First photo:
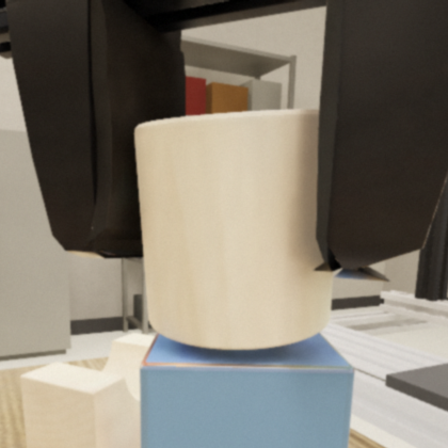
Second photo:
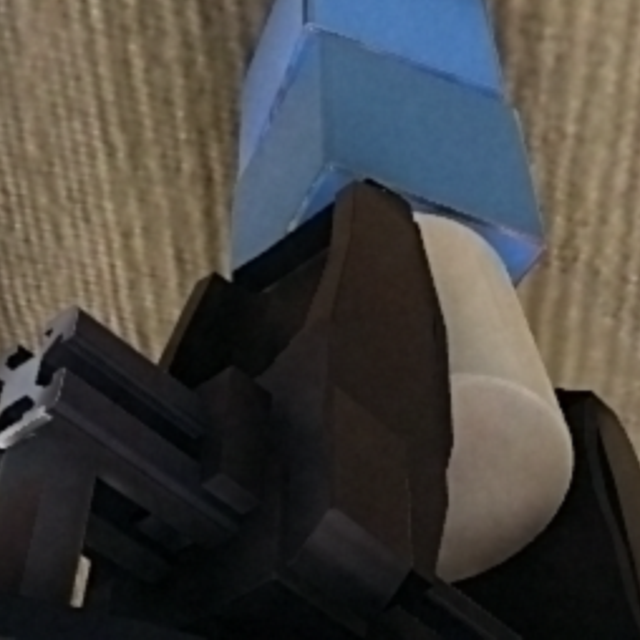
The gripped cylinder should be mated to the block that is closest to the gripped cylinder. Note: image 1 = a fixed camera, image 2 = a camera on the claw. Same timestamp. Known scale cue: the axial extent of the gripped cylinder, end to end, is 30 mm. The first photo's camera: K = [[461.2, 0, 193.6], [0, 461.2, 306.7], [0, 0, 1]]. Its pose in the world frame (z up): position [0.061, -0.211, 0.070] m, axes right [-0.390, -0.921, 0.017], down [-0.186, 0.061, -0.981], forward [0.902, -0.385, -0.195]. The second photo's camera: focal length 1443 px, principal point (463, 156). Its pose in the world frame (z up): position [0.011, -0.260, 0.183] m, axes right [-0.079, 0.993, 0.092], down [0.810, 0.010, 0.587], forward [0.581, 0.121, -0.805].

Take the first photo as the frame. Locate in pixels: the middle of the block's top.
(240, 337)

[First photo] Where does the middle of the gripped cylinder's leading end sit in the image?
(237, 314)

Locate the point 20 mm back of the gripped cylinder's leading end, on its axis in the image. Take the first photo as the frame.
(236, 190)

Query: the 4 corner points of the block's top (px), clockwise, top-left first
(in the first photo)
(160, 316), (311, 320), (359, 369), (138, 363)

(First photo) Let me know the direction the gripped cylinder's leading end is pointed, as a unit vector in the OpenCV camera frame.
[0.04, 0.95, 0.32]

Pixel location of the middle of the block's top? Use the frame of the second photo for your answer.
(385, 290)

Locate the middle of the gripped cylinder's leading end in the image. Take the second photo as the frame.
(391, 313)

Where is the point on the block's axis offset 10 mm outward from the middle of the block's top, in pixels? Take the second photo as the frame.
(389, 347)

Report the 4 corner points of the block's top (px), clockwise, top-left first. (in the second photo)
(326, 159), (551, 245), (435, 404), (221, 335)

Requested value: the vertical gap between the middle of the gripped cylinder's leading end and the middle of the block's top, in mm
4.0

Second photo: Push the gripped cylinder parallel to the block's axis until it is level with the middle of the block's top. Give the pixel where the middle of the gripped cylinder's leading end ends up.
(390, 291)

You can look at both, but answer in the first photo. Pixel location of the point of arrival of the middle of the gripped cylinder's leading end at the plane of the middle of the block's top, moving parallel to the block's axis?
(236, 338)

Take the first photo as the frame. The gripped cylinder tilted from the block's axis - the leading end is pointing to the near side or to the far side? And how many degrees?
8 degrees to the far side

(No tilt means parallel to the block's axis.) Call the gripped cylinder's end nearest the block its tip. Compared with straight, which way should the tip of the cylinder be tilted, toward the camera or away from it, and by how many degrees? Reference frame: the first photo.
Toward the camera, 8°

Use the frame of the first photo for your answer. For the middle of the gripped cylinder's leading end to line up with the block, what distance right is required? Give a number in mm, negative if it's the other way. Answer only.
0.6

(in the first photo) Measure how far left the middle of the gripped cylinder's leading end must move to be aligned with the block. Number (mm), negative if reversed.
-0.6

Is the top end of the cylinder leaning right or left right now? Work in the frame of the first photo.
Left
